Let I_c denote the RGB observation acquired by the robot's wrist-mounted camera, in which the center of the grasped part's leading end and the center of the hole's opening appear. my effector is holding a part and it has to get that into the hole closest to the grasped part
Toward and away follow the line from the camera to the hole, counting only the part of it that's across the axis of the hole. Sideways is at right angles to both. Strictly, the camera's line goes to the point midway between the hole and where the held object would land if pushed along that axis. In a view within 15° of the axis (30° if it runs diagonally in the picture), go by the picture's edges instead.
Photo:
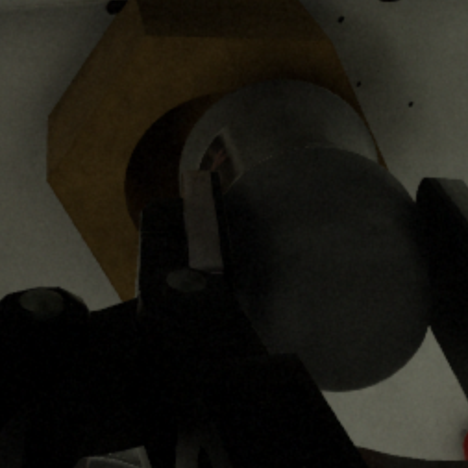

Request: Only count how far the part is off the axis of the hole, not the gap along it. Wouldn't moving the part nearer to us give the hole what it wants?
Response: No
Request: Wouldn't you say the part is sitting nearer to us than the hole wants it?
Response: Yes
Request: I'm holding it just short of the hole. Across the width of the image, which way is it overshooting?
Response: To the right.
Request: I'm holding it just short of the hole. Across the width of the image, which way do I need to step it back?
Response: To the left.
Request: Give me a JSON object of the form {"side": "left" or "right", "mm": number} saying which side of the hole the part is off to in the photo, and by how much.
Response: {"side": "right", "mm": 11.9}
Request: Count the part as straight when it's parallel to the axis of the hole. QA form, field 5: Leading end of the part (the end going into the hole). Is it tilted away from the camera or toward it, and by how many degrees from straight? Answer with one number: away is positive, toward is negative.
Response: 11.1°
